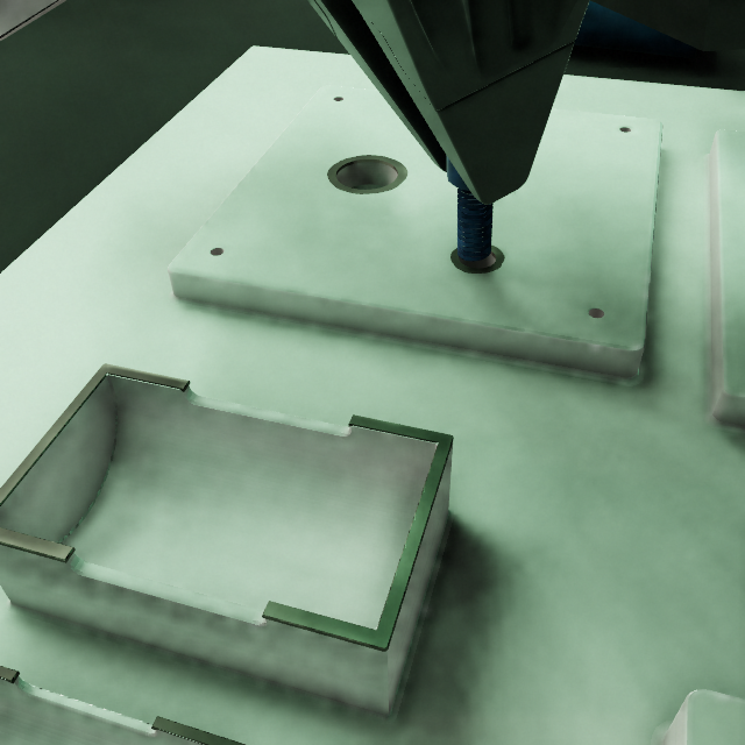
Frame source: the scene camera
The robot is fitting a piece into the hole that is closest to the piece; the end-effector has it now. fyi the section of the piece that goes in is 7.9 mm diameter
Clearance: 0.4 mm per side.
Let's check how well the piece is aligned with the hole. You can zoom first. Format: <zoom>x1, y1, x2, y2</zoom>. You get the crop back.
<zoom>380, 160, 520, 300</zoom>
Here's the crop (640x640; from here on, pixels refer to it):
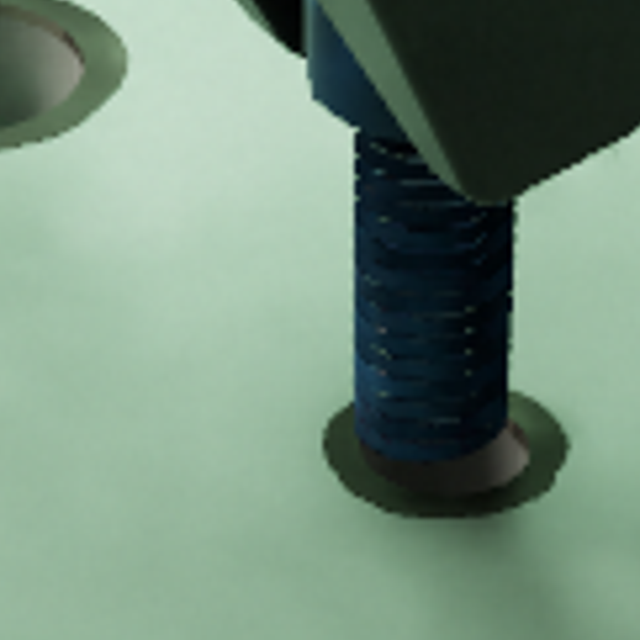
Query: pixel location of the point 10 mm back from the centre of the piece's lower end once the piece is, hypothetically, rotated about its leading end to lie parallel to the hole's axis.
(443, 248)
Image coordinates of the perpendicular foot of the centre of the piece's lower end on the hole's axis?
(447, 400)
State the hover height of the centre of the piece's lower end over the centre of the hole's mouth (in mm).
2.8 mm
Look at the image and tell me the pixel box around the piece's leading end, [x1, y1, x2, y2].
[353, 373, 507, 465]
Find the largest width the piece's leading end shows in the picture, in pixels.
155 px
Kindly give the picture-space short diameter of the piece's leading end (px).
93 px
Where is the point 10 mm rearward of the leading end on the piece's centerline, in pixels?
(434, 253)
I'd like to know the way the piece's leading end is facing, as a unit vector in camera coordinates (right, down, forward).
[0.07, 0.70, 0.71]
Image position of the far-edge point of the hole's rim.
(447, 398)
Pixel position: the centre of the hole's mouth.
(444, 446)
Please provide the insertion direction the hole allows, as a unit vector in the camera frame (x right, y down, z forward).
[0.03, 0.73, 0.68]
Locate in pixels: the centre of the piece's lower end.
(430, 418)
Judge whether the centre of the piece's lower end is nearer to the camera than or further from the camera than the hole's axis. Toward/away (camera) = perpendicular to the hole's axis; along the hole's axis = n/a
nearer
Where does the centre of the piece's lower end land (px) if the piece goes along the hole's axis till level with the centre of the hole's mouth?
(426, 464)
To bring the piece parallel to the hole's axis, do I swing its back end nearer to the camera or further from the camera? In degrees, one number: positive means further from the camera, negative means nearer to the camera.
3
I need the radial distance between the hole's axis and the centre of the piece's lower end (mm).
2.0 mm
